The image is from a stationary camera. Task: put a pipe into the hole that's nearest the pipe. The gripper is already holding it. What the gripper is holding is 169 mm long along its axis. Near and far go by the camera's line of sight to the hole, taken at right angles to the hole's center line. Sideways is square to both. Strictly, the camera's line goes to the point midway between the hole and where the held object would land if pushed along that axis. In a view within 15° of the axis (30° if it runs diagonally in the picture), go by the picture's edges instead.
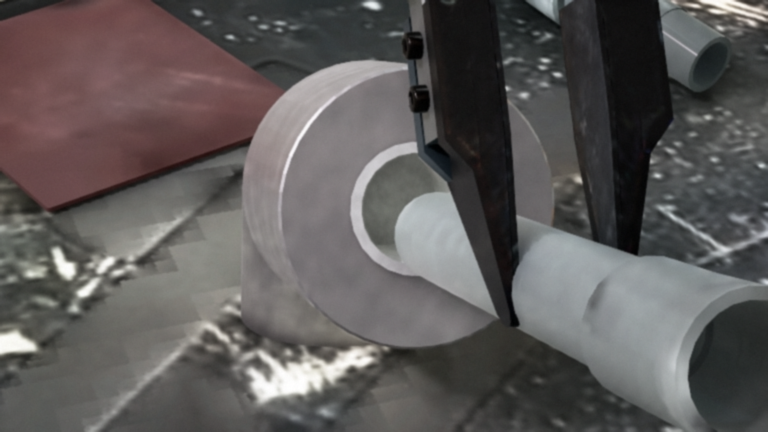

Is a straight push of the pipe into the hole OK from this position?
No. Shift the pipe 4 mm toward the top of the picture and 6 mm nearer to the camera. Then guide it straight in.
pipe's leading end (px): (439, 235)
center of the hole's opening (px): (419, 209)
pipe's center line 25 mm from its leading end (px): (470, 248)
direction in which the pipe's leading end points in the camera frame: [-0.24, -0.10, 0.96]
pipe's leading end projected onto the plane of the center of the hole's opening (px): (436, 234)
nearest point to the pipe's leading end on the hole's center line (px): (421, 210)
